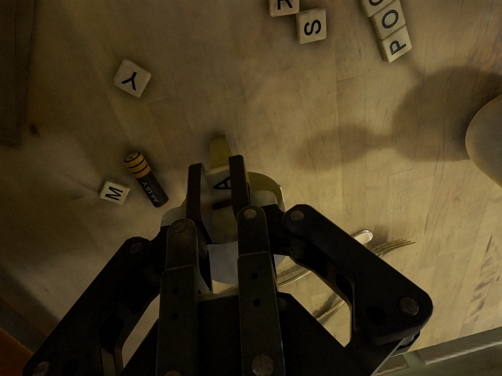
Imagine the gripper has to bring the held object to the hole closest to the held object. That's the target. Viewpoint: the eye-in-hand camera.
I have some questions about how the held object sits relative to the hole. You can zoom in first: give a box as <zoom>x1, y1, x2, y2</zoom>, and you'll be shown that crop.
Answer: <zoom>170, 140, 270, 240</zoom>
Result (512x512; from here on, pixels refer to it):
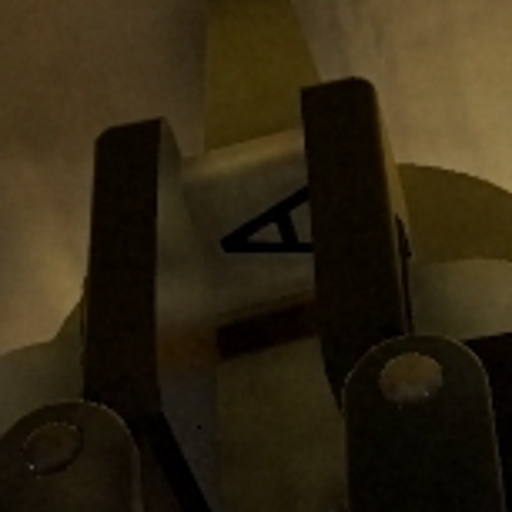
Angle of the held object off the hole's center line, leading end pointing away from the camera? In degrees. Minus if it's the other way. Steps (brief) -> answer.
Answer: If it were straight, the held object would be seen about 54° from end-on
It's seen about 48° from end-on
Its rear end leans 54 - 48 = 6° towards the camera, so its leading end points away from the camera
So: 6
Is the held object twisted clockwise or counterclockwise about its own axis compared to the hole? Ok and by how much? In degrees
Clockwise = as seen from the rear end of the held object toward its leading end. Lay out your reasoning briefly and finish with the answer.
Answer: Across its leading end, its midline runs from [204, 307] to [370, 262]
Matched to the hole, that would run from [204, 305] to [370, 263]
So it's rolled about 1° counterclockwise
So: counterclockwise, 1°
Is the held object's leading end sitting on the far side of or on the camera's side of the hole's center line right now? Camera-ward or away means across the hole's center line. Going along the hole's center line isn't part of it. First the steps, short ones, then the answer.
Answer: Leading end at [287, 284], hole at [300, 321]
Gap along the axis ≈ 3.1 mm
Pushed straight in, it lands at [294, 305]
Its miss has a component of 16.7 px away from the camera
Scale that way ≈ 5.4 px/mm
Offset = 16.7 / 5.4 = 3.1 mm
So: far side
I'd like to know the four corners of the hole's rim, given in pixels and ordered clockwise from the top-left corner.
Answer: [211, 330], [384, 282], [391, 312], [214, 361]
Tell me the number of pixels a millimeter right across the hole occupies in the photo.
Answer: 9.1
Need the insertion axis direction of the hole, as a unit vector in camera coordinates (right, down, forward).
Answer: [0.22, 0.78, 0.59]
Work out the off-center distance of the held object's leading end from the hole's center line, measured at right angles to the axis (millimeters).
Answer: 3.1 mm
